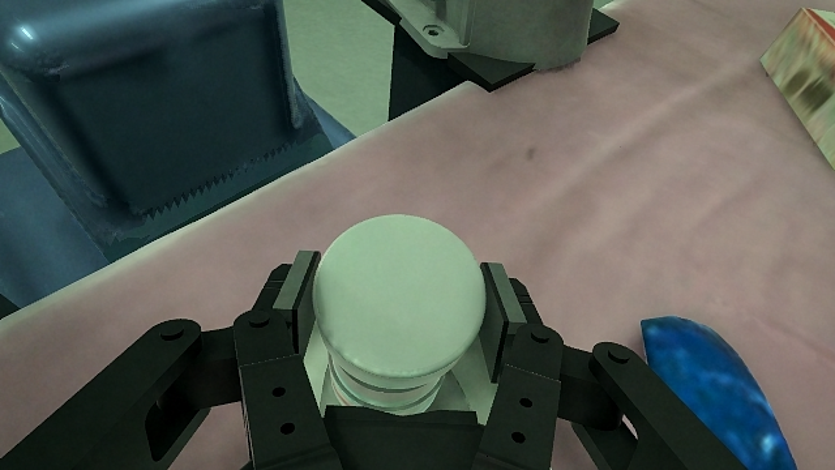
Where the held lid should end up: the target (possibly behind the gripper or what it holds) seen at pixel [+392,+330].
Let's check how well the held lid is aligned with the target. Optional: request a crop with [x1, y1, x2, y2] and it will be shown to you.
[280, 220, 510, 450]
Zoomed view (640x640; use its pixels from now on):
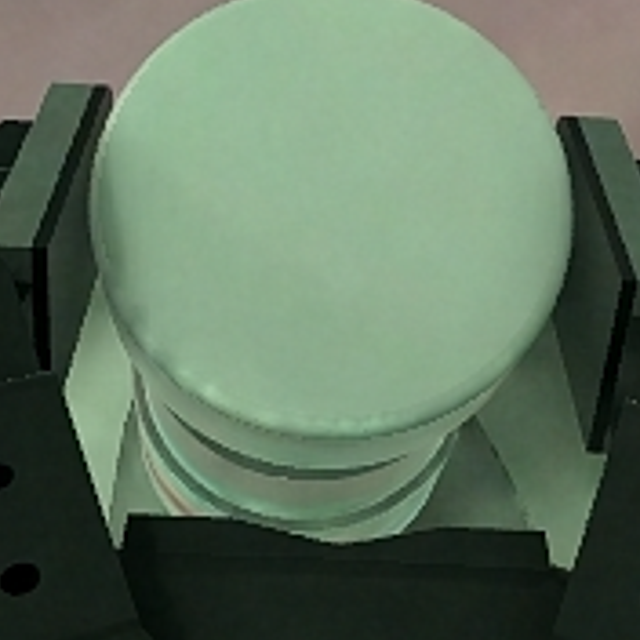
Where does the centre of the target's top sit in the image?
[313, 304]
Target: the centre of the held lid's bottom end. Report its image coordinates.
[325, 242]
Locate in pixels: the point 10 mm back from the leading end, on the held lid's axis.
[331, 214]
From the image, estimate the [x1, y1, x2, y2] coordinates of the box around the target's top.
[137, 155, 481, 480]
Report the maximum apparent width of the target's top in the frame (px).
347 px
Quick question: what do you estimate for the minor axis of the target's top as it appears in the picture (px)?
324 px
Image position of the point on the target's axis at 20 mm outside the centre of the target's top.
[323, 234]
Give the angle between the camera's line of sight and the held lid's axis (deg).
19.9°
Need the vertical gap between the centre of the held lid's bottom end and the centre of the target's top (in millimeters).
9.6 mm
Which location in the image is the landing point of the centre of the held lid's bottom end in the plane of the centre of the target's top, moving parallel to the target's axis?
[320, 275]
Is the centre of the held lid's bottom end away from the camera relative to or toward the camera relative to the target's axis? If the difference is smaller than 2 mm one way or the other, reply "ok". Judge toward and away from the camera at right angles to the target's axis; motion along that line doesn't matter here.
Away
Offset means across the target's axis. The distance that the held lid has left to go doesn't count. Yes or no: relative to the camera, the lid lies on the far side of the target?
Yes
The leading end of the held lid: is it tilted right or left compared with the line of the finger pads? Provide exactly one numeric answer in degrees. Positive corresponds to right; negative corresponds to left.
-0.7
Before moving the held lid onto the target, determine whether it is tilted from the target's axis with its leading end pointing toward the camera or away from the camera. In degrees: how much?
Away, 7.2°
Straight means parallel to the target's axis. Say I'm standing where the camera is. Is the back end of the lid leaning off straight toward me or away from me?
Toward
